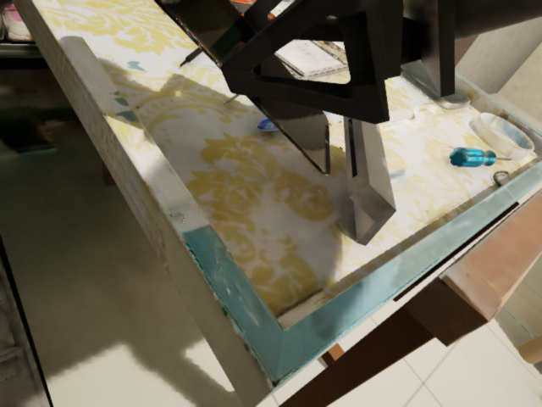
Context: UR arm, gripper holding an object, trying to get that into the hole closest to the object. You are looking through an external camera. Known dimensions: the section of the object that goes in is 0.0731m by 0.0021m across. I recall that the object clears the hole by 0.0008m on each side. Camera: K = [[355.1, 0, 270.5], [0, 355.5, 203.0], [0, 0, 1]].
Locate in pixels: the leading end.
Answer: (329, 146)
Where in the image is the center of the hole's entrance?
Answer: (352, 144)
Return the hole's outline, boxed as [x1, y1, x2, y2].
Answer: [347, 117, 357, 177]
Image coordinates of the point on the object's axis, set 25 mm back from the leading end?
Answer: (306, 121)
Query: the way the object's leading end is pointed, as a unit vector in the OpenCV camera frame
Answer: [0.66, 0.58, 0.47]
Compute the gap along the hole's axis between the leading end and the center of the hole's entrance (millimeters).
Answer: 18.0
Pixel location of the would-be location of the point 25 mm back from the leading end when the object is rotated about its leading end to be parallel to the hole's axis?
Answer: (304, 122)
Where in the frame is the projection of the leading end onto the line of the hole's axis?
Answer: (336, 128)
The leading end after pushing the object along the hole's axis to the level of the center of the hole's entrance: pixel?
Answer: (345, 162)
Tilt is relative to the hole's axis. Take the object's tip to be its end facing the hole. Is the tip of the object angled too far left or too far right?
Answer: Too far left
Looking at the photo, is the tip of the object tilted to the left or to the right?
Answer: To the left.
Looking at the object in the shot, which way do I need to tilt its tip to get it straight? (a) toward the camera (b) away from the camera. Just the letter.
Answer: a
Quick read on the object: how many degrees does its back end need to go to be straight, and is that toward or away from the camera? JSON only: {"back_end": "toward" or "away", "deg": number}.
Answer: {"back_end": "away", "deg": 3}
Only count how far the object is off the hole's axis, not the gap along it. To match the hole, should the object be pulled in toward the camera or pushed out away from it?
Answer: Pushed out
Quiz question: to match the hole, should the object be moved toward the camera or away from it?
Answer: Away from it
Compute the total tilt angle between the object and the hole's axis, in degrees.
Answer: 4
